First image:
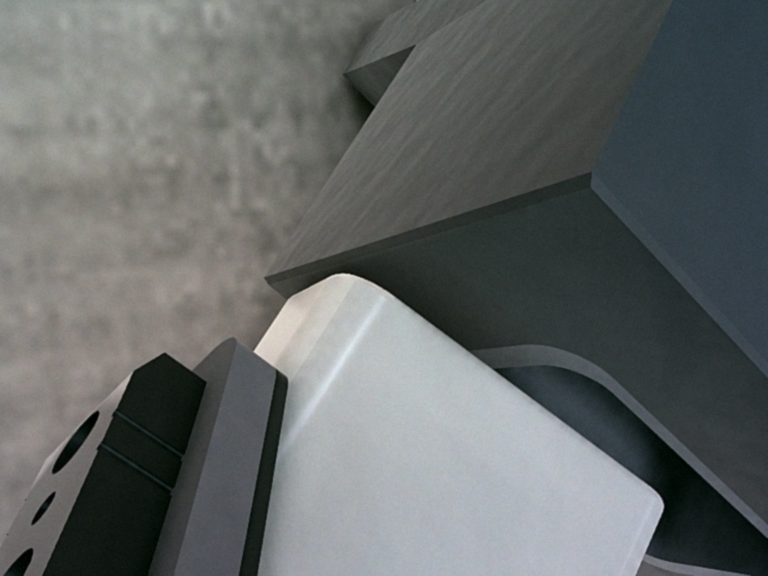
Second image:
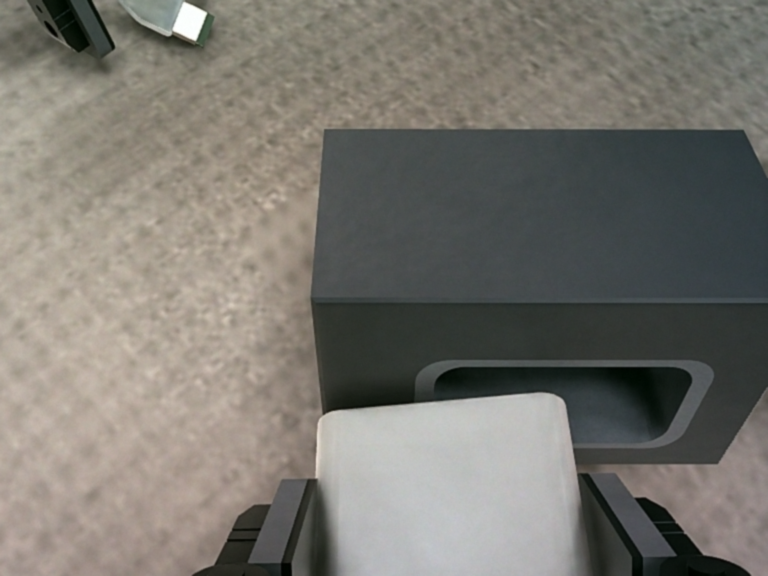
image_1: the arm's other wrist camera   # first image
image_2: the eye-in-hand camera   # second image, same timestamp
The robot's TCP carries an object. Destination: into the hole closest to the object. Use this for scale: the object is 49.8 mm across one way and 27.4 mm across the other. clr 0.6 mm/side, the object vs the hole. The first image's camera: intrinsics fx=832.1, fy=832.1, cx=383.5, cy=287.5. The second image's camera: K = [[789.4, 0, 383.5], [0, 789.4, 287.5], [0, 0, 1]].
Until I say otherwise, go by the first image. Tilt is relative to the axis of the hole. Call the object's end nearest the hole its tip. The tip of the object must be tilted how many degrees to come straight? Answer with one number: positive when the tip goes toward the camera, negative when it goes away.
-5°

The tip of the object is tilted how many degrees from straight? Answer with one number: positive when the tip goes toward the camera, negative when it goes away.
+5°

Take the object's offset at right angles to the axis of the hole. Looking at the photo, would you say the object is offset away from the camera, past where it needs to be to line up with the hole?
No

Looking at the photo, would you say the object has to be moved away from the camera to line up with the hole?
Yes

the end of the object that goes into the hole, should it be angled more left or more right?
left

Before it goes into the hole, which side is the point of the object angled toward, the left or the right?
It's angled toward the right.

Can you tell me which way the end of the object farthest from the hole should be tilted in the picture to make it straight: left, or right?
Right

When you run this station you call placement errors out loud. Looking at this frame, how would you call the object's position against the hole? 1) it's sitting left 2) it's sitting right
1

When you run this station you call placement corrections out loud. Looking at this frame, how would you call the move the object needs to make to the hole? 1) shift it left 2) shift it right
2
